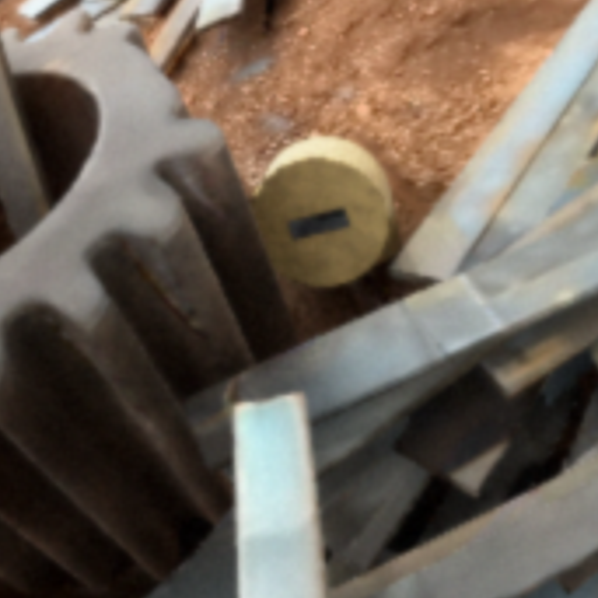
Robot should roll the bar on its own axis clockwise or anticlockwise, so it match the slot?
anticlockwise

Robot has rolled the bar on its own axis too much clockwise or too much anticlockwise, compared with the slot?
clockwise

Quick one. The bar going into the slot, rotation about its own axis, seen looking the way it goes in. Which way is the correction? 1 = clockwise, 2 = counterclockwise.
2

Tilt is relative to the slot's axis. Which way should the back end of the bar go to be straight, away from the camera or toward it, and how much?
Toward the camera, 8.2 degrees.

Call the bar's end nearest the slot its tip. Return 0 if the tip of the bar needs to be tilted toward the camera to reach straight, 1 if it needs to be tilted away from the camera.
1

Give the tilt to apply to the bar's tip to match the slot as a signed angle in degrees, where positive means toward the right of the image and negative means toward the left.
+13.8°

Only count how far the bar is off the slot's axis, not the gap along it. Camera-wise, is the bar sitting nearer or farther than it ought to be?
farther

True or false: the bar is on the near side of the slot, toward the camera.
False
